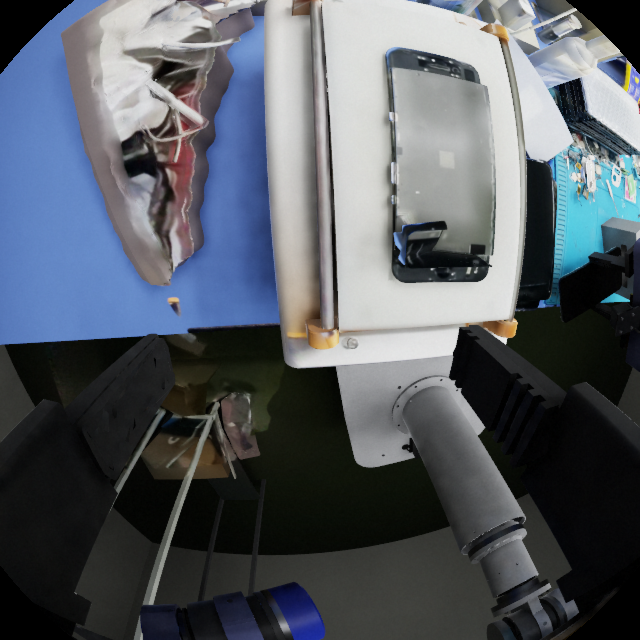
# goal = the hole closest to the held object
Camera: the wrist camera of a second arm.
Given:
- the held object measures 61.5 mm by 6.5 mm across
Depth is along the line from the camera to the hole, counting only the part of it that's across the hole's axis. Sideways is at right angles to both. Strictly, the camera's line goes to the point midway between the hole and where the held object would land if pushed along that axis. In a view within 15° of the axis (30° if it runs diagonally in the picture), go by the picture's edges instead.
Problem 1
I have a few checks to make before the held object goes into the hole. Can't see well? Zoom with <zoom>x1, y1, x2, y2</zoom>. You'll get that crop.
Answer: <zoom>500, 200, 640, 340</zoom>
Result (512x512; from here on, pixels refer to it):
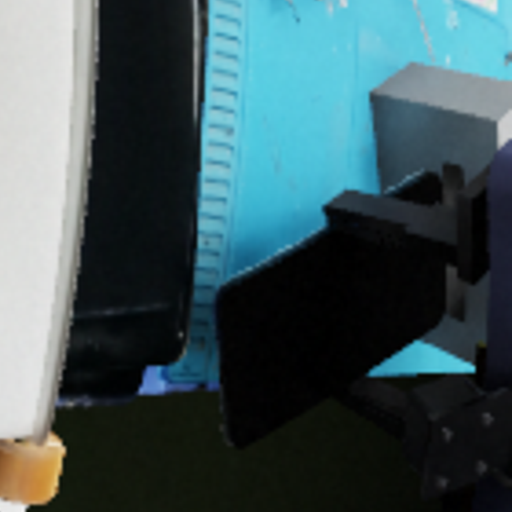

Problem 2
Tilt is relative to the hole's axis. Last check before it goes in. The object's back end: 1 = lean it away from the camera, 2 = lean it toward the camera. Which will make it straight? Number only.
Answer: 2

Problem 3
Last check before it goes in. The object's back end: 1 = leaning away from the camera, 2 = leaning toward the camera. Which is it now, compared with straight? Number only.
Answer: 1

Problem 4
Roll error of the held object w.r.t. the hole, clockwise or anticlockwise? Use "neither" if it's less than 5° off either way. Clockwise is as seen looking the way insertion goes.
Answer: neither

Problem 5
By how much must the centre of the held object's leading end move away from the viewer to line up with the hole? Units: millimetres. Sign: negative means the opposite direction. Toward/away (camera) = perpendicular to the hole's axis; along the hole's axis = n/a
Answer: +14

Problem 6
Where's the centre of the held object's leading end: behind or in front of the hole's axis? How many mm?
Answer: in front, 14 mm

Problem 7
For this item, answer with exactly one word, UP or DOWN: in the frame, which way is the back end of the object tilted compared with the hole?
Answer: UP

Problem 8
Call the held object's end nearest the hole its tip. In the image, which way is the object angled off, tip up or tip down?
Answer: Tip down

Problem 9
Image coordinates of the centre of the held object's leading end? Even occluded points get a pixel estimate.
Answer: (441, 243)

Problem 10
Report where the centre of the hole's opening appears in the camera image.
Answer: (455, 243)

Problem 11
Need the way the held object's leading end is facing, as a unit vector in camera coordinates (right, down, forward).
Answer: [0.88, -0.39, -0.28]

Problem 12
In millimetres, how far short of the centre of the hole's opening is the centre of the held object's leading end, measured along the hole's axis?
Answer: Unclear at this size: roughly 0 to 41 mm. A closer look would settle it.

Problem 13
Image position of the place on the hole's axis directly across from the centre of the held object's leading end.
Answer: (428, 269)

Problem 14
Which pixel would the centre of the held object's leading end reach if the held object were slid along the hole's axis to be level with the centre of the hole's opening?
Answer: (468, 217)
